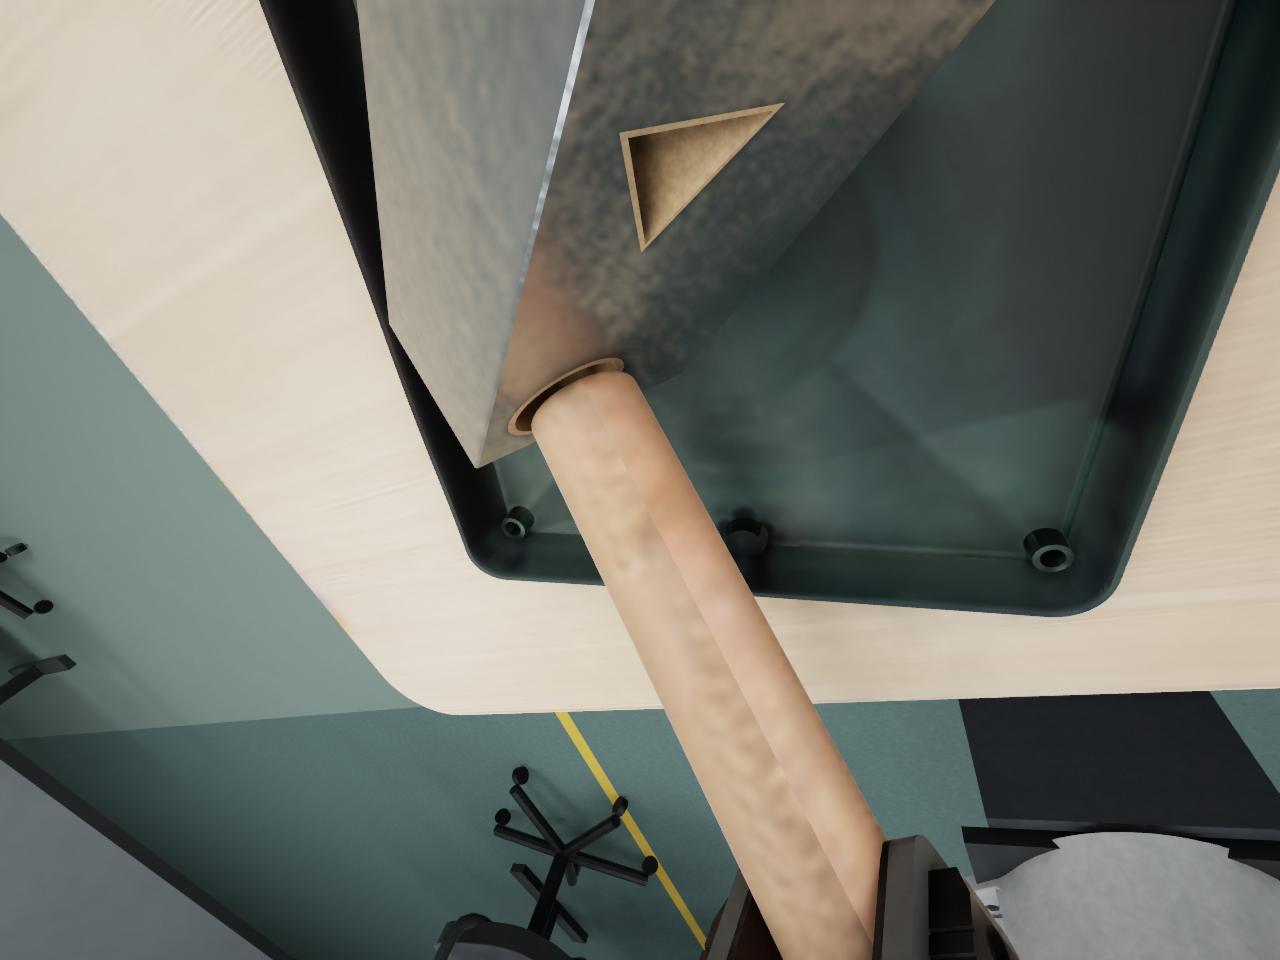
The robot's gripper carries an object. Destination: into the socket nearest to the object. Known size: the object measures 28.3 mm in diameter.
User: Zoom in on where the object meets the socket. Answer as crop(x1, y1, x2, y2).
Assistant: crop(380, 250, 960, 830)
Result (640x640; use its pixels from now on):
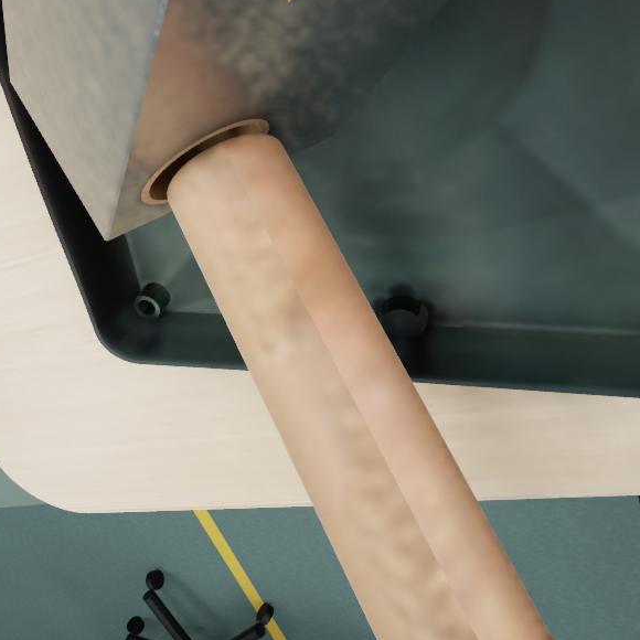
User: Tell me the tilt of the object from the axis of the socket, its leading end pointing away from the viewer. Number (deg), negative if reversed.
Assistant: 9
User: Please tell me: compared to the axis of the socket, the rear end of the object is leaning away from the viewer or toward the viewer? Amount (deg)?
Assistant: Toward, 9 deg
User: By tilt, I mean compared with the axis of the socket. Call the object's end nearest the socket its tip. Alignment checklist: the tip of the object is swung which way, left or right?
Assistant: right
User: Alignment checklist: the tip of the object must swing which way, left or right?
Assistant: left
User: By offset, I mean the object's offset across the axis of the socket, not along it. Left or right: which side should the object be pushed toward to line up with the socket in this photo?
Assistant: left
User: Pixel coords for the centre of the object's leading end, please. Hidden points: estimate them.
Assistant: (224, 170)
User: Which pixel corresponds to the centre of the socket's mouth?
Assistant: (206, 163)
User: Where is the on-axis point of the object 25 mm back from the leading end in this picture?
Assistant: (273, 266)
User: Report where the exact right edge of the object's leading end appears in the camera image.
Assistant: (280, 141)
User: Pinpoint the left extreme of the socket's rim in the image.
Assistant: (151, 198)
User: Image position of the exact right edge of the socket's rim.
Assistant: (261, 129)
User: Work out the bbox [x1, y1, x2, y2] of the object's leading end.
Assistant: [165, 130, 280, 205]
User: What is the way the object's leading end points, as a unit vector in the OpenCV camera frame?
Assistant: [-0.45, -0.86, 0.25]
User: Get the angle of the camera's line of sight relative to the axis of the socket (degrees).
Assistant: 73 deg
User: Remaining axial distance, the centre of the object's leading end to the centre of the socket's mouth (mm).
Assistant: 3.3 mm
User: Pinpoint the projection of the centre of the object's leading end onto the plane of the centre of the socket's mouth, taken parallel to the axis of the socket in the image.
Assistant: (216, 158)
